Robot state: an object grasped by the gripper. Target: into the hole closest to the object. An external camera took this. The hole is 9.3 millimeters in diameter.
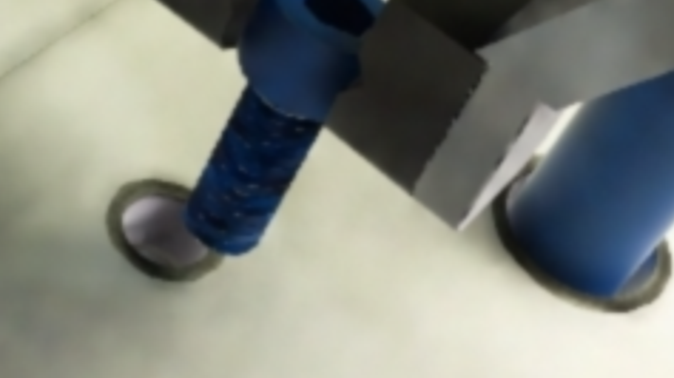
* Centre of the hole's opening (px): (167, 229)
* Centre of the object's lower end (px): (219, 228)
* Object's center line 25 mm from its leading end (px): (323, 32)
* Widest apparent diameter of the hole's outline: 93 px
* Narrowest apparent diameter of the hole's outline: 69 px
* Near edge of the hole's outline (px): (152, 261)
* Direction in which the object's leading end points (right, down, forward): [-0.37, 0.66, 0.66]
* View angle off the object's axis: 50°
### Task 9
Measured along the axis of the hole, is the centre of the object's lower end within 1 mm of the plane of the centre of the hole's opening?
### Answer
No
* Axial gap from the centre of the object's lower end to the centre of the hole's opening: 5.8 mm
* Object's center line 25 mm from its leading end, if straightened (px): (303, 51)
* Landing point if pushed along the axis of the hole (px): (203, 262)
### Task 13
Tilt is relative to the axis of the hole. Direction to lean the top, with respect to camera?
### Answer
Toward the camera.
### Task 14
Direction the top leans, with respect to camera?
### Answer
Away from the camera.
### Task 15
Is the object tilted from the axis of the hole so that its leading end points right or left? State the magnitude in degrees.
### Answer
Left, 2°
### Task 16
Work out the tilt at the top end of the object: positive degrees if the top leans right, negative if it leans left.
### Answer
+2°
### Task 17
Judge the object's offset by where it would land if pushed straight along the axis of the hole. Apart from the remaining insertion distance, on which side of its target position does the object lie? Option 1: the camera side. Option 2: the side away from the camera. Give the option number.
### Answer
1
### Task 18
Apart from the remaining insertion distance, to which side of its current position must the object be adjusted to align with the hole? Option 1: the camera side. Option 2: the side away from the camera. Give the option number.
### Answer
2
